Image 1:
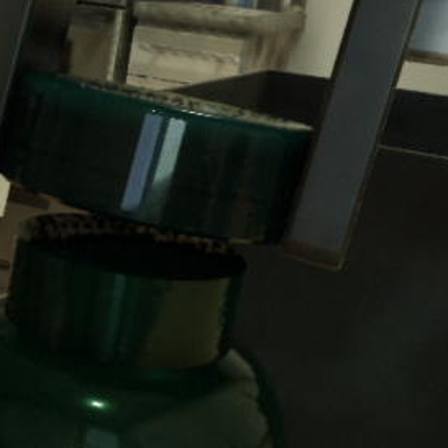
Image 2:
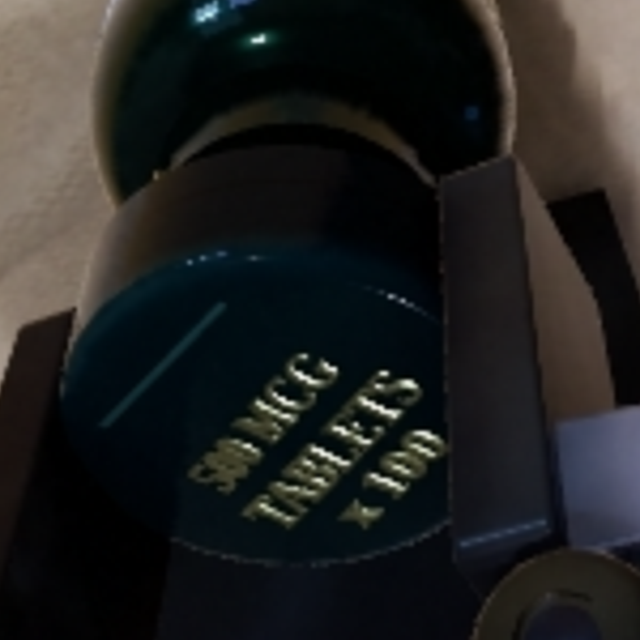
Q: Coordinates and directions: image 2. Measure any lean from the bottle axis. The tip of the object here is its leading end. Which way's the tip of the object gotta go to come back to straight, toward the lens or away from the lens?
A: Away

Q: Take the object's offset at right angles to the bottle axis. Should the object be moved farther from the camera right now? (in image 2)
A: No

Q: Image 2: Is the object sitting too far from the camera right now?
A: Yes
